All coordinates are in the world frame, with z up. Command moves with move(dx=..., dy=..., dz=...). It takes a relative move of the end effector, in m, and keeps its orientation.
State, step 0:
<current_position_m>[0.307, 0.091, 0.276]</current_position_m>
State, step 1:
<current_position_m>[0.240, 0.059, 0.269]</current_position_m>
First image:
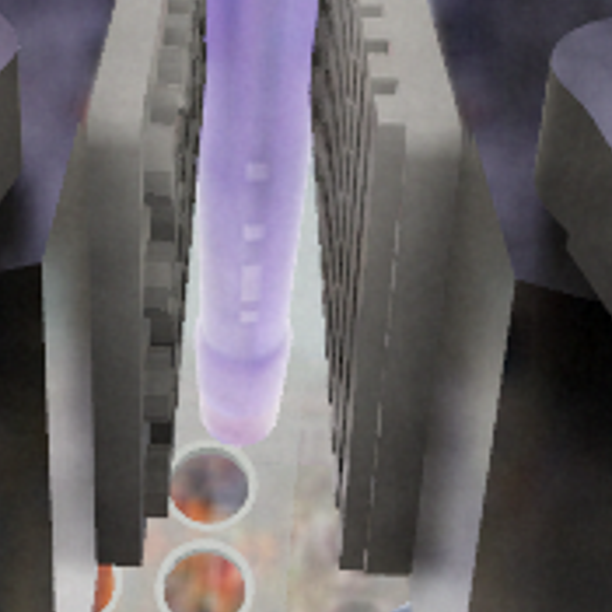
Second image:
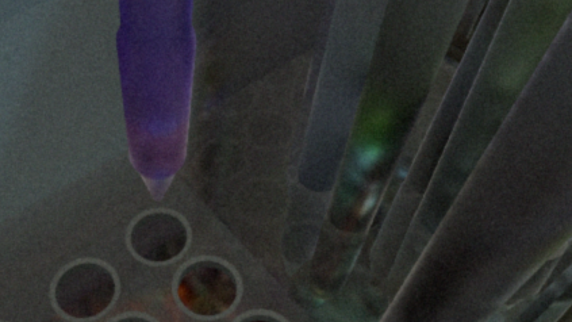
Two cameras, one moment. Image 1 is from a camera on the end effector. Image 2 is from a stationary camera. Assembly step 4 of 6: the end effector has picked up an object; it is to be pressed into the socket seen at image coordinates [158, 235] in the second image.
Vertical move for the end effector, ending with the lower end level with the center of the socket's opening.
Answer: move(dx=0.000, dy=0.000, dz=-0.004)
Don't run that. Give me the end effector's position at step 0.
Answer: [0.307, 0.091, 0.276]
